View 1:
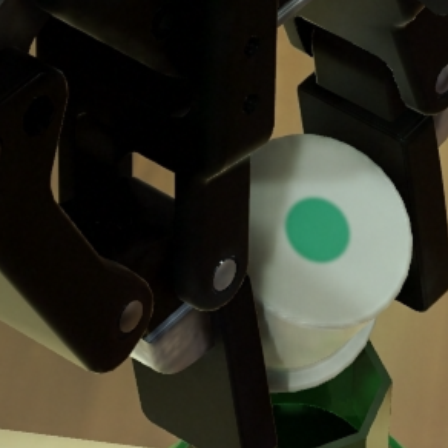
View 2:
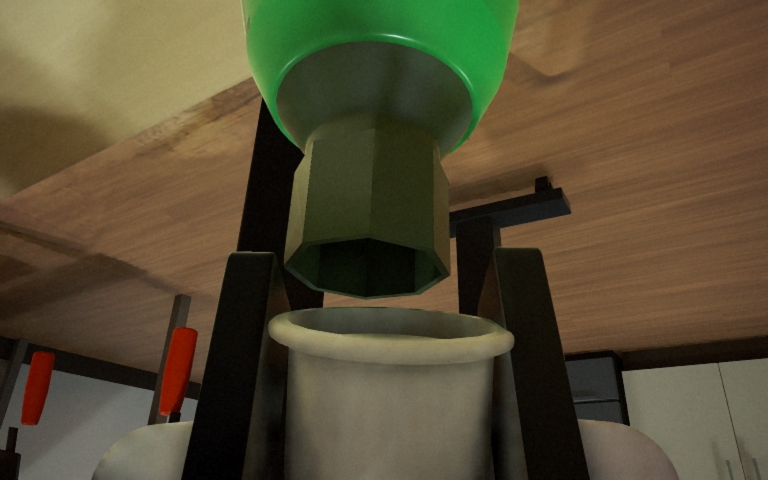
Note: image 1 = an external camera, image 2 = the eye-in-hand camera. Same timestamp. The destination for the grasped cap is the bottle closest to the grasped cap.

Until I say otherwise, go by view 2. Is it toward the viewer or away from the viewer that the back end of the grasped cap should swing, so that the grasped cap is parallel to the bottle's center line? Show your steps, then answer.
If it were straight, the grasped cap would be seen about 72° from end-on
It's seen about 98° from end-on
Its back end leans 98 - 72 = 26° away from the viewer, so its leading end points toward the viewer
=> Toward

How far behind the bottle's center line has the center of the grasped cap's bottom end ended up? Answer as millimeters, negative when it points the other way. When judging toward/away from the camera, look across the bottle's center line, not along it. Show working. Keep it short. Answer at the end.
View 2: leading end at [392, 320], bottle at [367, 271]
View 1: leading end at [264, 278], bottle at [295, 381]
Let g be the gap along the axis, d the offset away from view 2's camera, and s the offset to the right in view 2
s ≈ 4.3 mm
In view 2 it looks 7.2 mm out along the axis: 0.92 g + 0.39 d - 0.01 s = 7.2
In view 1 it looks 15.3 mm out along the axis: 0.58 g - 0.53 d + 0.62 s = 15.3
Solving: g = 12.3 mm, d = -10.4 mm
=> -10.4

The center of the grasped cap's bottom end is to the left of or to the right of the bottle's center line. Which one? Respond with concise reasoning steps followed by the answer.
Leading end at [392, 320], bottle at [367, 271]
Gap along the axis ≈ 12.2 mm
Pushed straight on, it lands at [394, 246]
Its miss has a component of 25.9 px to the right
Scale that way ≈ 5.99 px/mm
Offset = 25.9 / 5.99 = 4.3 mm
=> Right
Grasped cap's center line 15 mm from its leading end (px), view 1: [297, 248]
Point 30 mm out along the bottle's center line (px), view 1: [298, 262]
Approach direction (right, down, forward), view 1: [-0.06, 0.59, 0.80]
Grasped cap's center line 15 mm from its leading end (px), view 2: [387, 421]
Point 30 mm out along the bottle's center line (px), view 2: [357, 453]
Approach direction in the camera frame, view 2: [0.03, -0.90, 0.44]
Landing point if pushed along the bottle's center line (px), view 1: [263, 326]

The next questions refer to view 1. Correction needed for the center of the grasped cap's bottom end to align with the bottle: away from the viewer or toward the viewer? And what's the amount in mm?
Toward, 10.1 mm

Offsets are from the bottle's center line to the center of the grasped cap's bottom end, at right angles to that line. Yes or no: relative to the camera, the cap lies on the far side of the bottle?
Yes
